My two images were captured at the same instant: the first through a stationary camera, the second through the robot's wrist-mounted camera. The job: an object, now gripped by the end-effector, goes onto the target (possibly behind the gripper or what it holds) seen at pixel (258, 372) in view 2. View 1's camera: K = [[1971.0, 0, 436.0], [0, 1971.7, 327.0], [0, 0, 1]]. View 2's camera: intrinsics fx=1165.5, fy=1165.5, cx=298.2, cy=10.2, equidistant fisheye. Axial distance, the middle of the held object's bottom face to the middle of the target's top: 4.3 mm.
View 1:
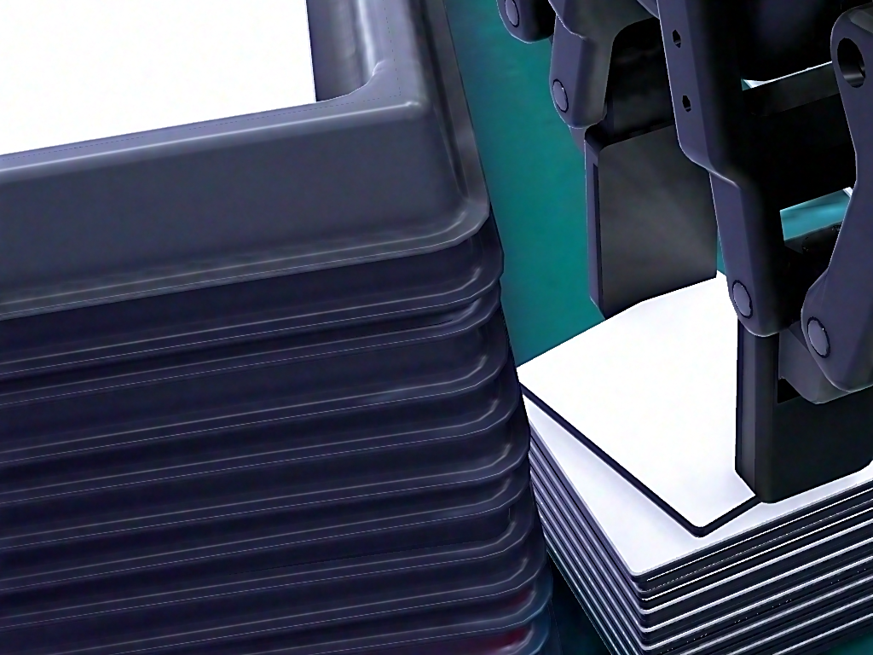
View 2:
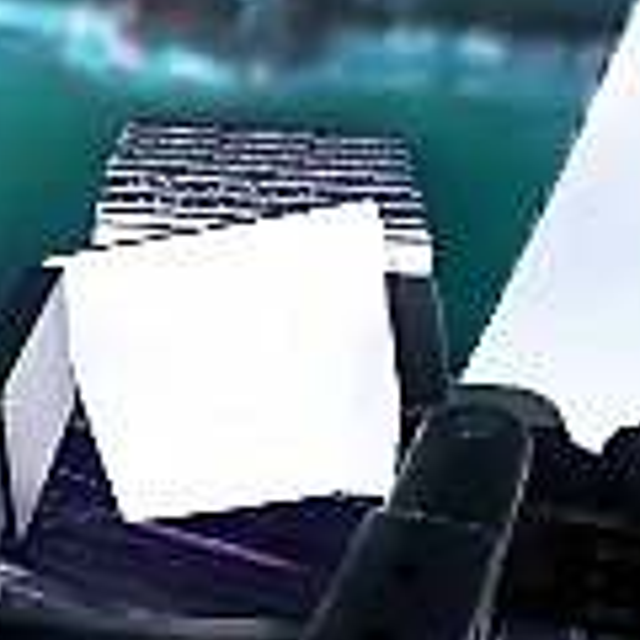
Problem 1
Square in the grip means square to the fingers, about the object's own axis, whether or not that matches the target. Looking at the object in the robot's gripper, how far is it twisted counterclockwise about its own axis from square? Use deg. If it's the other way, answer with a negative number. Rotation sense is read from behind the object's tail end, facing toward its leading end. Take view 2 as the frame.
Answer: 13

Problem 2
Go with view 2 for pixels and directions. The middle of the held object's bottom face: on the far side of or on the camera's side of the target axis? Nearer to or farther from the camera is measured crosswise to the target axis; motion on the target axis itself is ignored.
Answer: Camera's side

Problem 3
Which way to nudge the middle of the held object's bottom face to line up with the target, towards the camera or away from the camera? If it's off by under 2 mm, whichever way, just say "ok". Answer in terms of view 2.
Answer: Away

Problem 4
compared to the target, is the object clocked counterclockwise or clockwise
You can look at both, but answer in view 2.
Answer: counterclockwise

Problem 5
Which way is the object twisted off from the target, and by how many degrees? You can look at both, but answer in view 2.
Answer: Counterclockwise, 14°

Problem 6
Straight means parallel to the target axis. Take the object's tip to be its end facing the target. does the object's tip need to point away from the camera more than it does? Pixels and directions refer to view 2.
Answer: no

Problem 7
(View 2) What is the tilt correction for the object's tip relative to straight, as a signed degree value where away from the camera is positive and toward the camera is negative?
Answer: -5°

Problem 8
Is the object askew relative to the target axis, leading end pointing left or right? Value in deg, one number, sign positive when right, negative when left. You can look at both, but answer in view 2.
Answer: -1
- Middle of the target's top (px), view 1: x=693, y=431
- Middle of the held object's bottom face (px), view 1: x=704, y=397
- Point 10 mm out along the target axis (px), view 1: x=689, y=386
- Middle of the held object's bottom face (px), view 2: x=242, y=367
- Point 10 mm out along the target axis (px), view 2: x=253, y=410
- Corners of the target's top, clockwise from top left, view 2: x=91, y=223, x=435, y=243, x=409, y=497, x=103, y=478
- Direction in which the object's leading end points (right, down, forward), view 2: [0.02, -0.19, 0.98]
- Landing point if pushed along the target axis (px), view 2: x=244, y=351
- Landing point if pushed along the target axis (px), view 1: x=706, y=416
